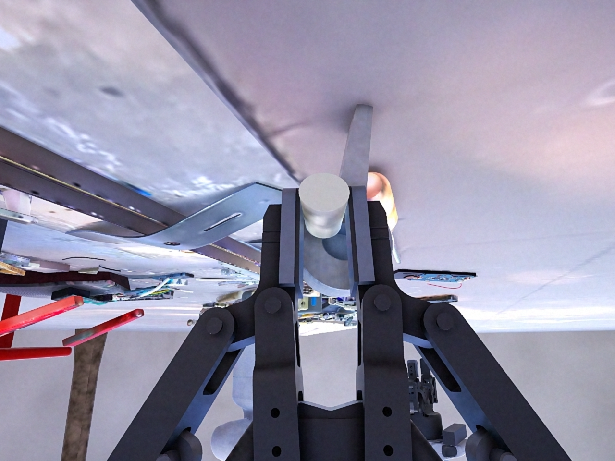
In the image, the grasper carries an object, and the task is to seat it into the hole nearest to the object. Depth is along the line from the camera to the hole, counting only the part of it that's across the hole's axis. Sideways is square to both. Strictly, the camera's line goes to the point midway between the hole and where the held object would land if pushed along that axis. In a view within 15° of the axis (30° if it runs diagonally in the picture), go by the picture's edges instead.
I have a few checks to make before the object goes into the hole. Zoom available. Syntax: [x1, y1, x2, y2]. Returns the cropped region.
[230, 130, 400, 300]
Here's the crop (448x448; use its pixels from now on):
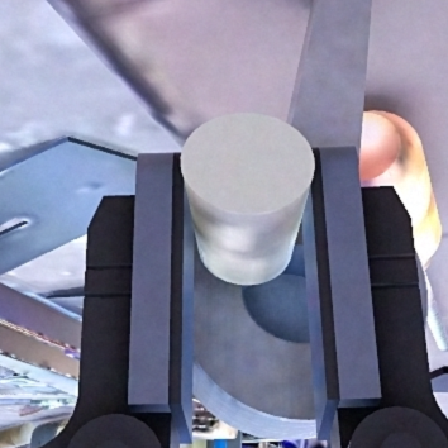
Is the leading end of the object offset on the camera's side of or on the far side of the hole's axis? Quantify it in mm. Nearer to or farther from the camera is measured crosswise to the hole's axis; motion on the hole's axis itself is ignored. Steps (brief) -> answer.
Leading end at x=245, y=249, hole at x=302, y=293
Gap along the axis ≈ 2.6 mm
Pushed straight in, it lands at x=243, y=253
Its miss has a component of 13.4 px away from the camera
Scale that way ≈ 5.48 px/mm
Offset = 13.4 / 5.48 = 2.4 mm
Final answer: Far side, 2.4 mm
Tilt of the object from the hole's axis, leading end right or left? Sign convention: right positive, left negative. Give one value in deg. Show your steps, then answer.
Leading end at x=245, y=249
30 mm back along its center line: x=247, y=186
If it were straight, that would be at x=263, y=187
The difference has a component of 14.9 px left
At about 6.99 px/mm, that's 14.9 / 6.99 = 2.1 mm
Its tail end leans asin(2.1 / 30) = 4° that way, so its leading end points right
Final answer: 4
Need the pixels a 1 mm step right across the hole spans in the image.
5.8
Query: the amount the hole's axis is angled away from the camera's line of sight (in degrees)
17°
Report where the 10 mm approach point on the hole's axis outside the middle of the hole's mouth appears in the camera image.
x=310, y=277
